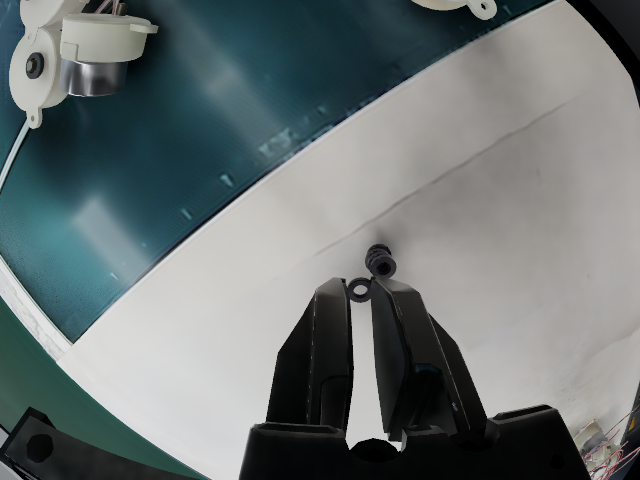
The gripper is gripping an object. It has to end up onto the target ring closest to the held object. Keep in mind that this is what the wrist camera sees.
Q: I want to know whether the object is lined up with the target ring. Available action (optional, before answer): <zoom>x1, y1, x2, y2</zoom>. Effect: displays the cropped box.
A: <zoom>280, 210, 410, 340</zoom>
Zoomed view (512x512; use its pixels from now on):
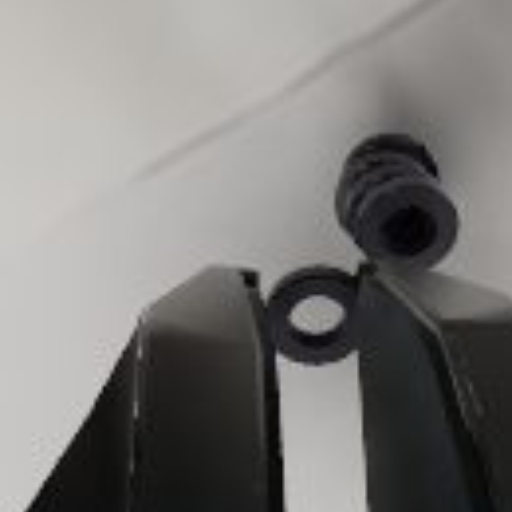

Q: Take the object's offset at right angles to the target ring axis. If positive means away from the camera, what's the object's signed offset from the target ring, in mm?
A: +2.5 mm

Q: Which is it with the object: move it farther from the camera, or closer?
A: Move it closer to the camera, 2.5 mm.

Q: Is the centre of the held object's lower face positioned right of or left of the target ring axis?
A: Left

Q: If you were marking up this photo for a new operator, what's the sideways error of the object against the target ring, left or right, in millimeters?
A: Left, 9.6 mm

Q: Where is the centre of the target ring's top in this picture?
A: (408, 231)

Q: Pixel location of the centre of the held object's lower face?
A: (316, 309)

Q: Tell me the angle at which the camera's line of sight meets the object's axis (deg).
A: 32.5

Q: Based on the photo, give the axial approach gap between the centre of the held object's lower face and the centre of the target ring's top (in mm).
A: 5.4

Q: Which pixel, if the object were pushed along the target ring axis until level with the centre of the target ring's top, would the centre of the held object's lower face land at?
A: (311, 277)

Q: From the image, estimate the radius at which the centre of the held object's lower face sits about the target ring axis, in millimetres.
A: 9.9
